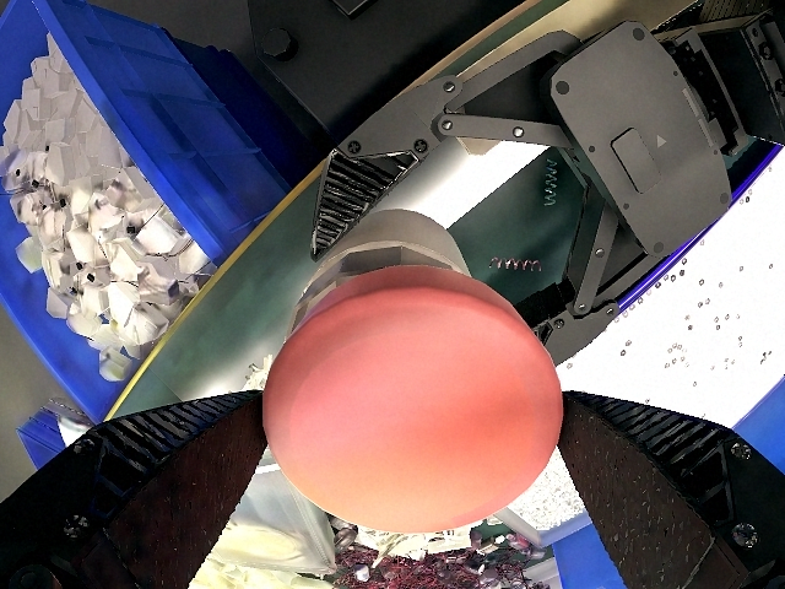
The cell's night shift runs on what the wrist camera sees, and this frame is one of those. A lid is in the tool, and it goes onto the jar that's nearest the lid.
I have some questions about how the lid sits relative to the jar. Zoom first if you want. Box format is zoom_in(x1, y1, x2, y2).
zoom_in(210, 119, 680, 589)
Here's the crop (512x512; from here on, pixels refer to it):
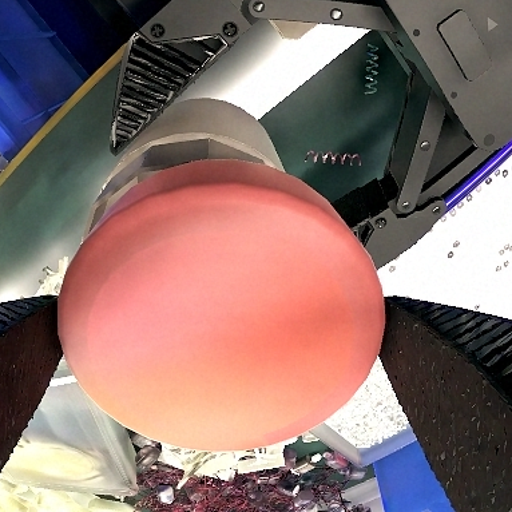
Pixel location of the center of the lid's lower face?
(221,295)
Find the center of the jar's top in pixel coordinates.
(192,273)
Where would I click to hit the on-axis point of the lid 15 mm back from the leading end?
(221,325)
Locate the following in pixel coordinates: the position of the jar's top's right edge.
(308,279)
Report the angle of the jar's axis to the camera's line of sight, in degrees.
33
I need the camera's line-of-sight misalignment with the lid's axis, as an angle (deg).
31
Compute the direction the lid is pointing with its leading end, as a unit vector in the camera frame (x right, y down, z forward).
[0.05, -0.28, 0.96]
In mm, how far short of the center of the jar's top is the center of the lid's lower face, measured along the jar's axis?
10.8 mm
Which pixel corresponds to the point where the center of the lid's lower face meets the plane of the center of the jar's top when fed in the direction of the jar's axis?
(221,275)
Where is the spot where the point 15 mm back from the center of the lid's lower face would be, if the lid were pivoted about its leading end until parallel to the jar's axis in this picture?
(220,330)
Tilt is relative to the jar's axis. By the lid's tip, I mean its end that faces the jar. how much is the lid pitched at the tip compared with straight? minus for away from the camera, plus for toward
-5°
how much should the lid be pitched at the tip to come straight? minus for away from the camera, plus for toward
+5°
